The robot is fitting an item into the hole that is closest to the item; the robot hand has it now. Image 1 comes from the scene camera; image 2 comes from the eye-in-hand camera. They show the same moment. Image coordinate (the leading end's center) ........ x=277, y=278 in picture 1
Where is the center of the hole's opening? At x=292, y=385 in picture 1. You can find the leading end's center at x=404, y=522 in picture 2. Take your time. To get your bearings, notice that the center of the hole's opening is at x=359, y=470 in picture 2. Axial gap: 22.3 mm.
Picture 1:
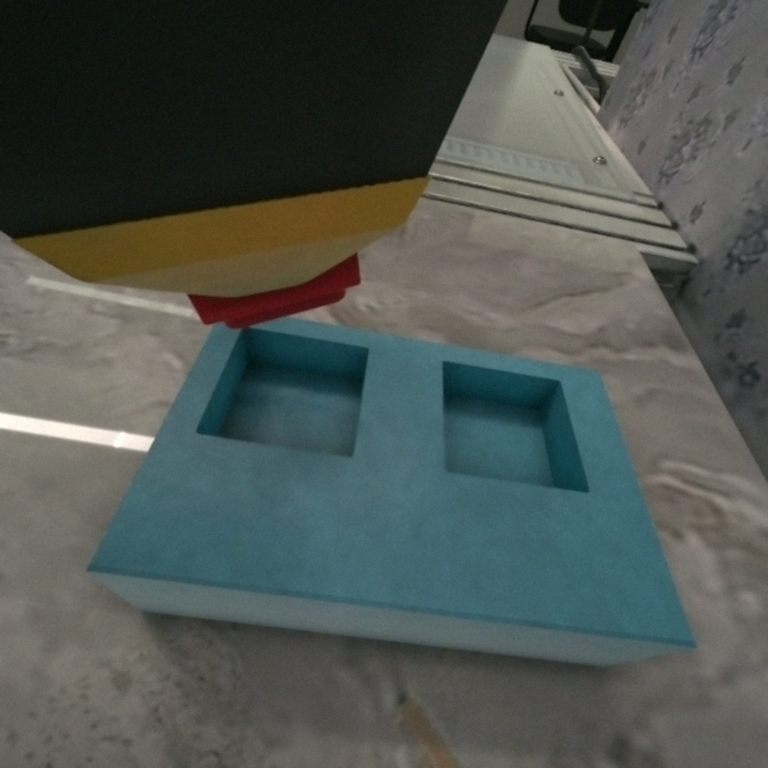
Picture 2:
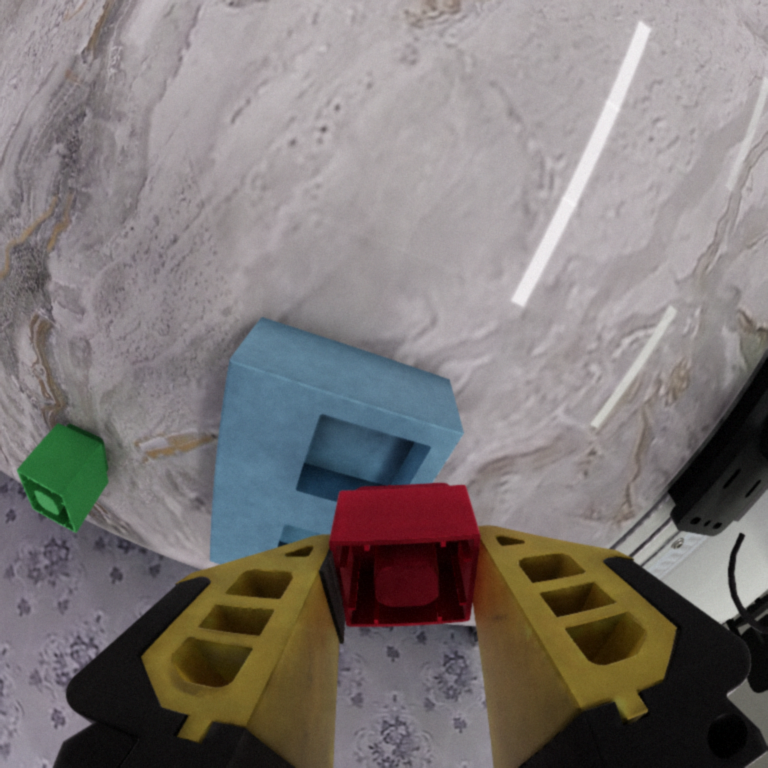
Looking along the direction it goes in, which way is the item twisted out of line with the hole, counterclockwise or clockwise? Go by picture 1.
It's twisted 24° counterclockwise out of line.

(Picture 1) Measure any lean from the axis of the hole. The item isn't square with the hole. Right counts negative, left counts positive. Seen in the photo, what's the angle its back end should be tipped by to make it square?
-12°

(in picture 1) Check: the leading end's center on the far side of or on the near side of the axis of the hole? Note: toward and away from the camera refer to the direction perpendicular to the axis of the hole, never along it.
far side

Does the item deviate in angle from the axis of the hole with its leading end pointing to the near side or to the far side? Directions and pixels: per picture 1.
far side

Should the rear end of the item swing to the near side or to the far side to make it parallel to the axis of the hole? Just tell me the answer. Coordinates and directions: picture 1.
far side

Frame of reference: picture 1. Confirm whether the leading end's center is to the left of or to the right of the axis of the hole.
left

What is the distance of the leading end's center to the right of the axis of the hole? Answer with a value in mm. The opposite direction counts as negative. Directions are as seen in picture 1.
-3
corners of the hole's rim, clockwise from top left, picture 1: x=242, y=326, x=369, y=347, x=353, y=457, x=194, y=433
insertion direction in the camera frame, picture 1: [-0.16, 0.63, 0.76]
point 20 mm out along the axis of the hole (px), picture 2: x=355, y=518
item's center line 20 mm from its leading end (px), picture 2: x=406, y=574
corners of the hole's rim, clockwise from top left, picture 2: x=320, y=413, x=432, y=446, x=390, y=515, x=295, y=490
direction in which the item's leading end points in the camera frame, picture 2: [0.02, -0.33, 0.95]
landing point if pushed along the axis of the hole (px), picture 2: x=401, y=468
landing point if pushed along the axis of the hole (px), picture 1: x=281, y=346

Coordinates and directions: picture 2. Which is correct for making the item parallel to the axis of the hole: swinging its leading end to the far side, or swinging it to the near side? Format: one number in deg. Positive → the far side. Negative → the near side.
-12

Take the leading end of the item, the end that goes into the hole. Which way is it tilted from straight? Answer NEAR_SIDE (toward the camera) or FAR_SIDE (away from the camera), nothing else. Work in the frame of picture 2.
FAR_SIDE

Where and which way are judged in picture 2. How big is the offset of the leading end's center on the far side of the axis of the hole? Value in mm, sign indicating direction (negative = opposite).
-1

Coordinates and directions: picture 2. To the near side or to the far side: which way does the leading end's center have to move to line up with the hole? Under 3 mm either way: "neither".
neither
